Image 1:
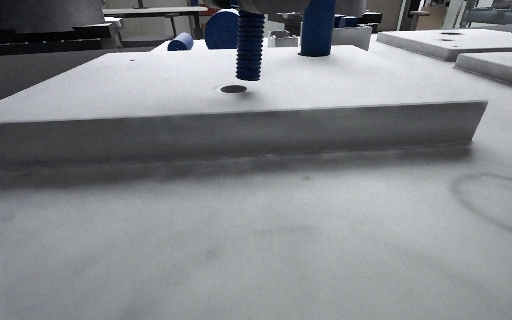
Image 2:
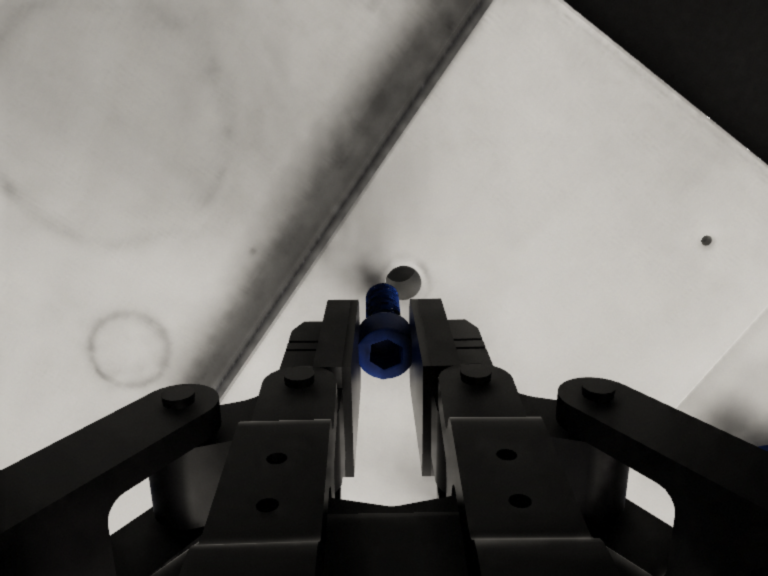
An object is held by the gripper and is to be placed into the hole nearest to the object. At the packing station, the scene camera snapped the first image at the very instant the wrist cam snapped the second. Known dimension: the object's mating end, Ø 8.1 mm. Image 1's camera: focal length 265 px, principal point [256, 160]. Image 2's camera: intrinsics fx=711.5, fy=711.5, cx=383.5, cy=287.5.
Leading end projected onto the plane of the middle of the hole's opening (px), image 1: [248, 90]
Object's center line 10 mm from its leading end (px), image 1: [249, 45]
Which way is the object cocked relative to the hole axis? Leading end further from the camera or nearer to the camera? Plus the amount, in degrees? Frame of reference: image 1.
3° nearer
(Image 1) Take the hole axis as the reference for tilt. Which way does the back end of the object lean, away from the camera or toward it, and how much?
Away from the camera, 3 degrees.
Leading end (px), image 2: [382, 296]
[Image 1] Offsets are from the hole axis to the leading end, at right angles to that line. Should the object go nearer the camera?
No
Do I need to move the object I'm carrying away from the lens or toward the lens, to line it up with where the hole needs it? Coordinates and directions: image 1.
I need to move it away from the lens.
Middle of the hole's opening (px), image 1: [233, 88]
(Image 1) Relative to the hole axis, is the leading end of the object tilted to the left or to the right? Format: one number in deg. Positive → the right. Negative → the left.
-6
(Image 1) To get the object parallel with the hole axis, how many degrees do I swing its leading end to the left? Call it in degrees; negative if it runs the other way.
-6
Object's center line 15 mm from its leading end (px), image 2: [383, 325]
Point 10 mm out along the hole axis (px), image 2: [406, 296]
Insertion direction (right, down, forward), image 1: [0.02, 0.85, 0.52]
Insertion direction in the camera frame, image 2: [-0.05, -0.33, 0.94]
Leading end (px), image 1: [247, 78]
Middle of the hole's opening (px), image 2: [403, 283]
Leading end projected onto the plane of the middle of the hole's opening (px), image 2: [381, 291]
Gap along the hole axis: 0.004 m
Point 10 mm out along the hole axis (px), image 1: [231, 57]
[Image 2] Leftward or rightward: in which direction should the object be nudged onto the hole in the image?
Rightward
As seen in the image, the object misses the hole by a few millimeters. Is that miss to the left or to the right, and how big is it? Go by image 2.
To the left, 6 mm
